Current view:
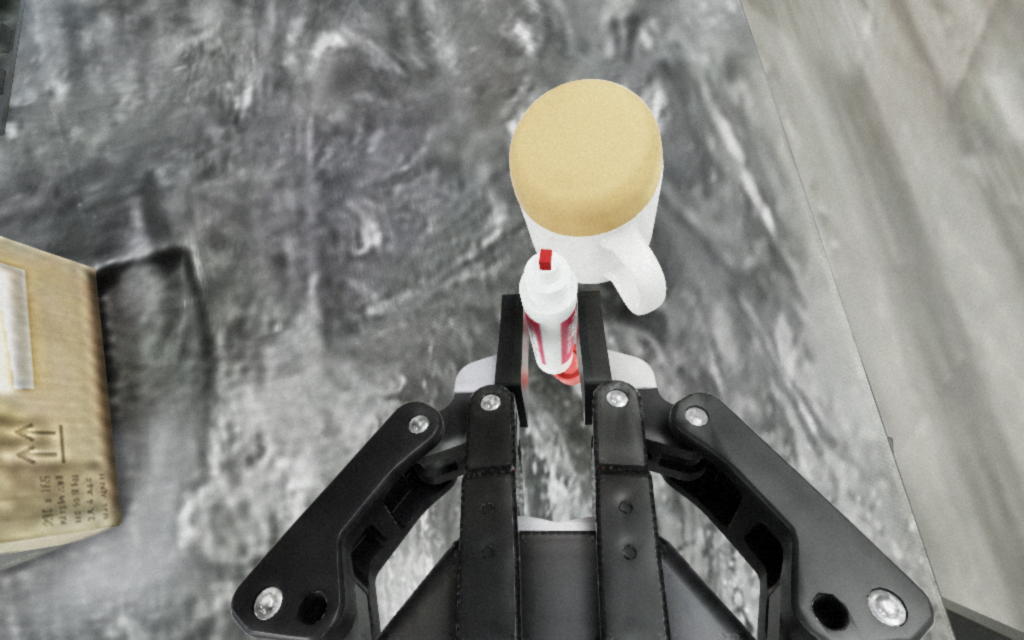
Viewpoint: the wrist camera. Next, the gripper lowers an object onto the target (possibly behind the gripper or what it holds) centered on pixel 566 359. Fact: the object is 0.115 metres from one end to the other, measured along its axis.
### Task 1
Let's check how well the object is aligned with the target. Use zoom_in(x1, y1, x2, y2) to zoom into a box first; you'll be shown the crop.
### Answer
zoom_in(520, 320, 620, 420)
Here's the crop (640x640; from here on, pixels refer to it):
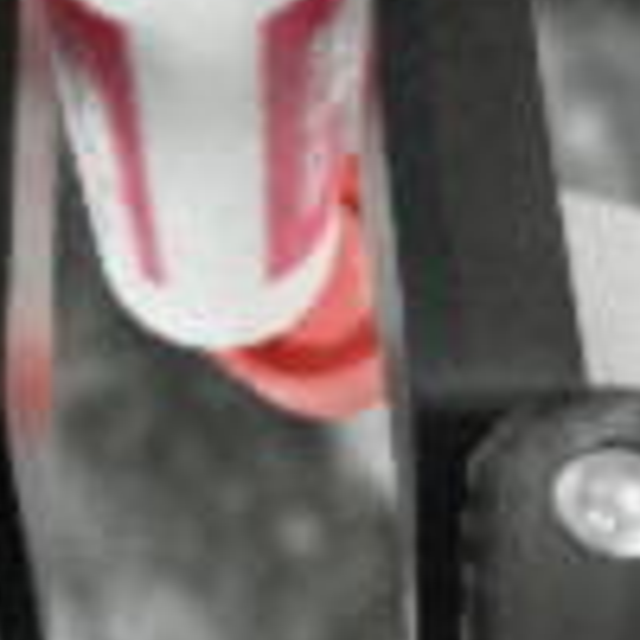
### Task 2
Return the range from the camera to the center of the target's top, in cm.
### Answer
23.6 cm
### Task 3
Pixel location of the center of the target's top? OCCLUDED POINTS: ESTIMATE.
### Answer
(299, 255)
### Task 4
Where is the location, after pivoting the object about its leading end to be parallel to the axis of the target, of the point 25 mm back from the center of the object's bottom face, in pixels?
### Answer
(174, 168)
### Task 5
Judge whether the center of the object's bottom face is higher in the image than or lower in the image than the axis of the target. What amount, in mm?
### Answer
Higher, 1.5 mm
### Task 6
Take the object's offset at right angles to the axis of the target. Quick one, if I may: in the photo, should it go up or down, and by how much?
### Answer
Down, 1.5 mm
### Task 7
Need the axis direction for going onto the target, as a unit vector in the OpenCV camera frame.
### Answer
[0.19, 0.24, 0.95]
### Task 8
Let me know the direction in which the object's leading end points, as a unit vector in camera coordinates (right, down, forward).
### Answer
[0.10, 0.29, 0.95]
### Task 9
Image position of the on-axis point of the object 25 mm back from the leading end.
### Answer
(210, 150)
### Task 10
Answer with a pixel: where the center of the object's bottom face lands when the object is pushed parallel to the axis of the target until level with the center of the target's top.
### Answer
(219, 237)
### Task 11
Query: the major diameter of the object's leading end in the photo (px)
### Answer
235 px
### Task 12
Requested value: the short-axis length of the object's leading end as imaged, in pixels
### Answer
227 px
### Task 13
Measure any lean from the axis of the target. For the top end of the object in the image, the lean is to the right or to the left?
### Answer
right
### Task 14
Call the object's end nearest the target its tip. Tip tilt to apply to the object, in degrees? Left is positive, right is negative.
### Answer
-5°
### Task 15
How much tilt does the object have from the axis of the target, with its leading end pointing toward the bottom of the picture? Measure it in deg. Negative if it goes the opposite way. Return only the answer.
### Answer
+3
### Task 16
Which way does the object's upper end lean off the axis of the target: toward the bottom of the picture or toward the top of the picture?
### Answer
Up
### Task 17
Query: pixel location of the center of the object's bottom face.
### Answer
(217, 234)
